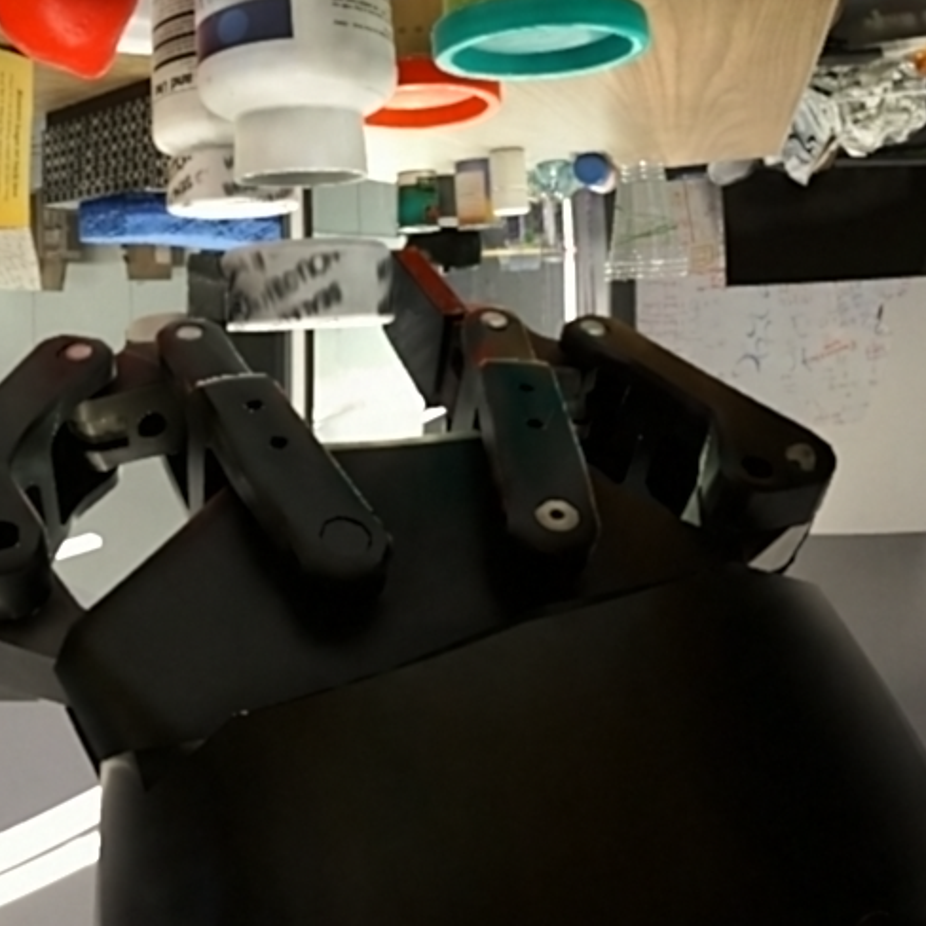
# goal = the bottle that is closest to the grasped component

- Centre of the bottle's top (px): [301, 179]
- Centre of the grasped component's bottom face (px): [305, 248]
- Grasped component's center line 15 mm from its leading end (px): [308, 314]
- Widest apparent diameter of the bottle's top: 135 px
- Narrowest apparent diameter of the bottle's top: 17 px
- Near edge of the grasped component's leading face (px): [305, 237]
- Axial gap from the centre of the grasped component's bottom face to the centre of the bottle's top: 15 mm
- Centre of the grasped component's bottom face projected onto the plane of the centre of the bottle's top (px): [303, 180]

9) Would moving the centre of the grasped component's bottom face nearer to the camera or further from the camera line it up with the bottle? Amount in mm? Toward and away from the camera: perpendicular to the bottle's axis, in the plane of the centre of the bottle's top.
Can't tell exactly from this view: probably between 10 mm nearer and 4 mm further. A closer look or another angle would help.

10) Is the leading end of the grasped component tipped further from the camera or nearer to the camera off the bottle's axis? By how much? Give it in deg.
Further, 5°
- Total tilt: 5°
